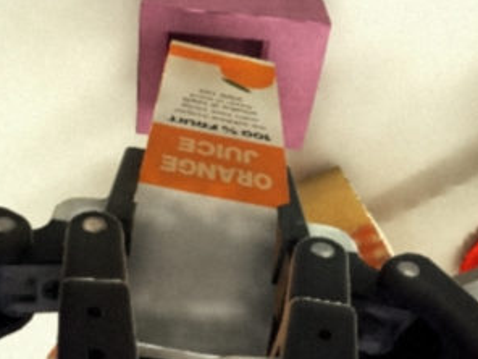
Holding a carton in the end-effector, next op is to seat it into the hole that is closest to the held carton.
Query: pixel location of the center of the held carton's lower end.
[210, 94]
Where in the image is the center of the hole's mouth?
[211, 82]
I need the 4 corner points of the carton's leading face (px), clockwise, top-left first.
[170, 38], [274, 62], [244, 143], [151, 123]
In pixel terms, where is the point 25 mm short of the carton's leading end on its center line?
[206, 136]
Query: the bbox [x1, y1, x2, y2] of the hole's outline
[157, 29, 270, 128]
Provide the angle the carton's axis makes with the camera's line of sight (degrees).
35°
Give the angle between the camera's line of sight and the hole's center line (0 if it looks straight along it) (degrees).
33°
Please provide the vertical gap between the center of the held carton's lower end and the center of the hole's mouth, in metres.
0.0092 m
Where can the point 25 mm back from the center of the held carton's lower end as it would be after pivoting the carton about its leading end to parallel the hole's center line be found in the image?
[206, 136]
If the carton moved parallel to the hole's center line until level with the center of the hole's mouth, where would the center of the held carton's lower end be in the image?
[211, 81]
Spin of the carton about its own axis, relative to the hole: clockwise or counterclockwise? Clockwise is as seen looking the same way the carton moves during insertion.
Clockwise
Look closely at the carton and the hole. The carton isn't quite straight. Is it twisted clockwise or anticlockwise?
clockwise
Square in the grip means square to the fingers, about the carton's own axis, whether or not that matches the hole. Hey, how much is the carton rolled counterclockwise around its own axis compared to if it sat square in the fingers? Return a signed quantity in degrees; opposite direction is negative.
-6
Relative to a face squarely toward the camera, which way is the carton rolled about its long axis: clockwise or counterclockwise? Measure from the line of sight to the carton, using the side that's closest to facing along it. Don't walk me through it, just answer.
Clockwise
